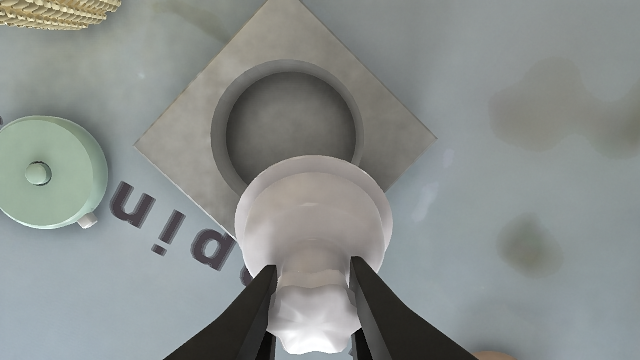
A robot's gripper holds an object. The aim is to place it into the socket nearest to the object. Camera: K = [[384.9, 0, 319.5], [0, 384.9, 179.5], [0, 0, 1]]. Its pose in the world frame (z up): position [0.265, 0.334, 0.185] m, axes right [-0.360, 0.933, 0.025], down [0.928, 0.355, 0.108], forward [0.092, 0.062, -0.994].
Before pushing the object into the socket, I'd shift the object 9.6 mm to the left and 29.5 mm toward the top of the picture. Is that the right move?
No. Swing the object's rear end 21 degrees toward the top of the picture, pivoting on its leading end. Then make that move, and slide it straight in.

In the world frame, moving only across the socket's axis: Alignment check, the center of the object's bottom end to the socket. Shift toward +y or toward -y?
-y

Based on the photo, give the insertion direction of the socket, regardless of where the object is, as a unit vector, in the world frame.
[0.00, 0.00, -1.00]

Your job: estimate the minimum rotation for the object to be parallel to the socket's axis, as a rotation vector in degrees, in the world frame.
[7, -20, 0]
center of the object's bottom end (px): (313, 224)
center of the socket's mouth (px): (287, 138)
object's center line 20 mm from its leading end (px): (313, 262)
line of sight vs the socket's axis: 3 degrees
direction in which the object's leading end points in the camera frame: [-0.01, -0.46, 0.89]

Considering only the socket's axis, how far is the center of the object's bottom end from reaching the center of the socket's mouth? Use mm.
Can't tell exactly when looking along the axis: probably 2 to 17 mm. A look from the side would settle it.
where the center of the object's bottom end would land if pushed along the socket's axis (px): (313, 215)
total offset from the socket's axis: 31.0 mm
